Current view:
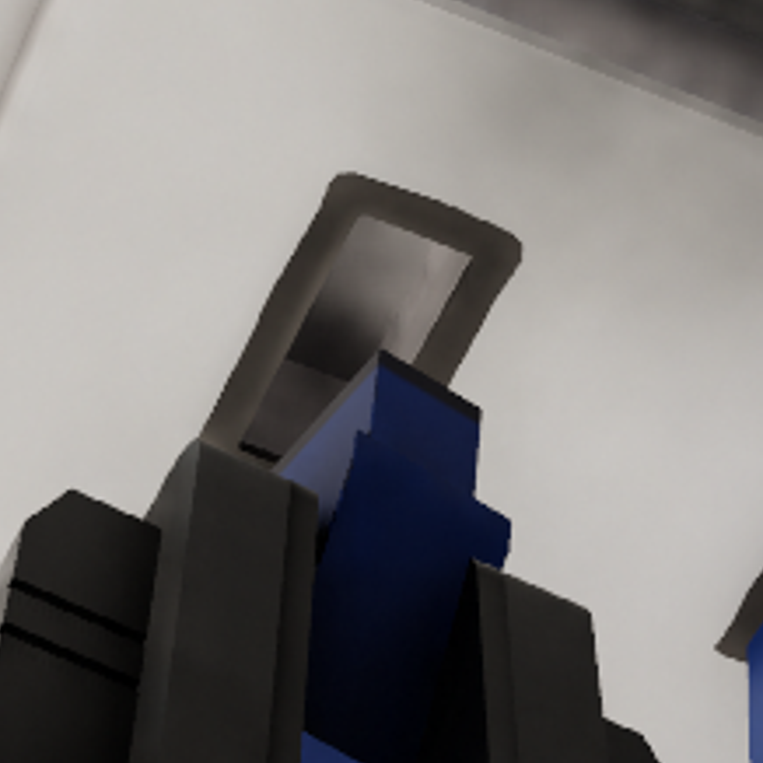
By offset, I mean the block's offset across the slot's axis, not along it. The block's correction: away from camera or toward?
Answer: Away from the camera.
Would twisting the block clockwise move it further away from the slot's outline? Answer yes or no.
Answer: Yes
